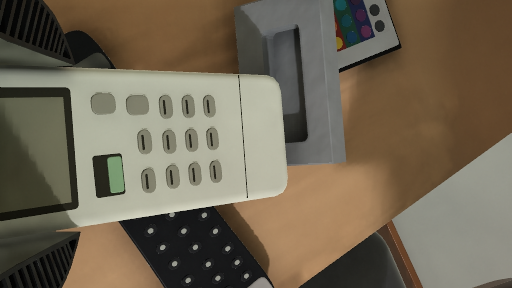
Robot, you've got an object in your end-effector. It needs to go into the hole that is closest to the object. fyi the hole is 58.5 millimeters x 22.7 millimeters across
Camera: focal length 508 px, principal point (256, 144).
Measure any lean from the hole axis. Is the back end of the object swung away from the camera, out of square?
Yes
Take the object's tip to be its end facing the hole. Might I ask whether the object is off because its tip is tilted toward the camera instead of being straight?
Yes
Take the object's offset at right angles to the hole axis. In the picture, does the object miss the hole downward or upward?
It misses downward in the picture.
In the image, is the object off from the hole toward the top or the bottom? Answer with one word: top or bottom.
bottom
